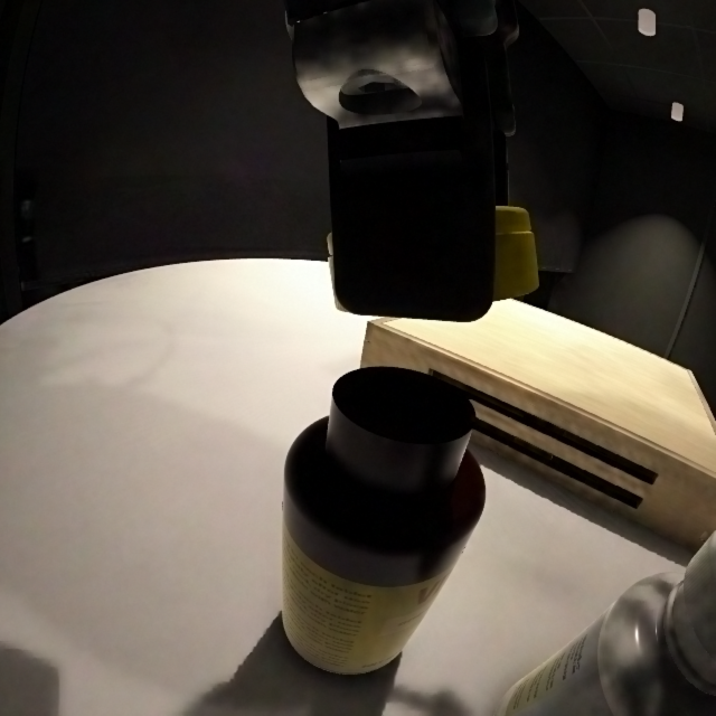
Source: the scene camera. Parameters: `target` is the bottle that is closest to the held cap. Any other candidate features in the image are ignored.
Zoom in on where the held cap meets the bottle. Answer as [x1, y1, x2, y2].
[210, 150, 600, 540]
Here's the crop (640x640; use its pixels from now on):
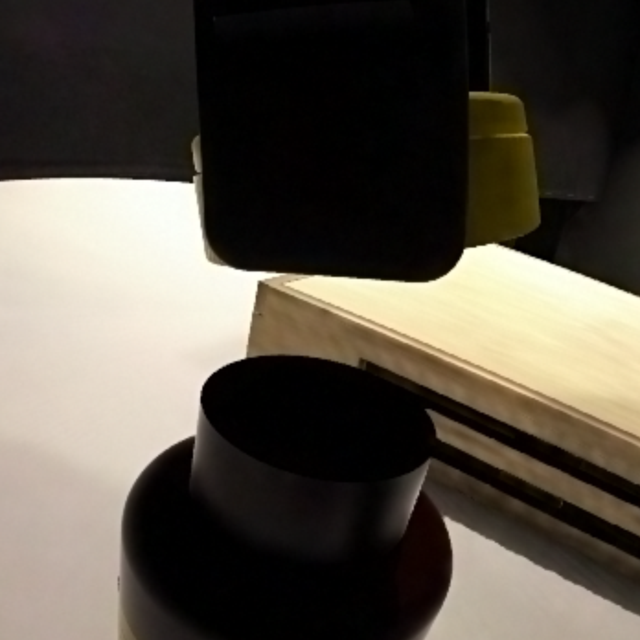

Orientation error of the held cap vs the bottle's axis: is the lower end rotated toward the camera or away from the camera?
Toward

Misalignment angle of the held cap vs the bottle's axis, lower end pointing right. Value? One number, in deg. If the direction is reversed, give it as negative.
18

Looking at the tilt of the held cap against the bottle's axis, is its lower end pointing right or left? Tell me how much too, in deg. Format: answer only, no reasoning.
Right, 18 degrees

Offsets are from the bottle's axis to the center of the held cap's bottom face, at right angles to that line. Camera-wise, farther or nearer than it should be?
Farther

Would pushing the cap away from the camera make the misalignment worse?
Yes

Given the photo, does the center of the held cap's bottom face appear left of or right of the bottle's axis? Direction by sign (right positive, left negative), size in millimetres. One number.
2

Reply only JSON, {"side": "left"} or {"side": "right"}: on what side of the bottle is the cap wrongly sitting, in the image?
{"side": "right"}
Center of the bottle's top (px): (320, 408)
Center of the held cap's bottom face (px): (372, 234)
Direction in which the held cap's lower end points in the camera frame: [0.15, 0.95, 0.27]
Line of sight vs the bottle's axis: 61 degrees
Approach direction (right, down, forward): [-0.14, 0.90, 0.41]
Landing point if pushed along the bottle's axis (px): (333, 408)
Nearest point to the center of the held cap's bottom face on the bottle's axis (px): (359, 233)
